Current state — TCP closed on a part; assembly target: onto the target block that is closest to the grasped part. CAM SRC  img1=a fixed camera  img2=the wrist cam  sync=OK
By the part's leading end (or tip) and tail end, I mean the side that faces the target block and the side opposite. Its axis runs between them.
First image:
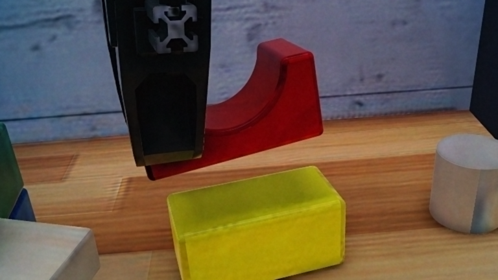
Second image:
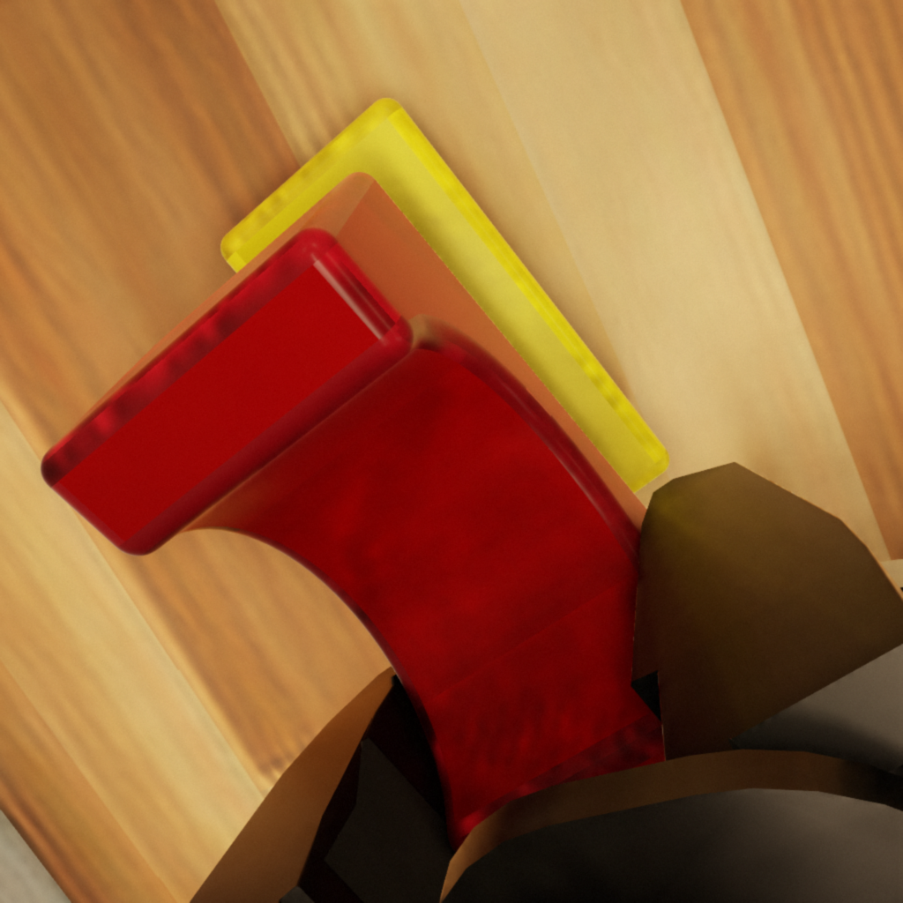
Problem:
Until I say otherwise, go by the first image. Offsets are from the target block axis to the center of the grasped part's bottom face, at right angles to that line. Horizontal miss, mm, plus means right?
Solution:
-6.9 mm
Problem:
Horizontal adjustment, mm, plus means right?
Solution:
6.9 mm
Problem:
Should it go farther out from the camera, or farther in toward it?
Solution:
Farther in toward the camera, 4.1 mm.
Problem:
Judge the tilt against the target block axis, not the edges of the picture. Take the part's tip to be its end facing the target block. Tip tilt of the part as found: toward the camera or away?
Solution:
As found, the tip is tilted 5° toward the camera.
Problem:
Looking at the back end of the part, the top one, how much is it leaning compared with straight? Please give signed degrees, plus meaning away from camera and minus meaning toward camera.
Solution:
+5°
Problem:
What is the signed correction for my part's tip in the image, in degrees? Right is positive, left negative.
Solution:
-6°
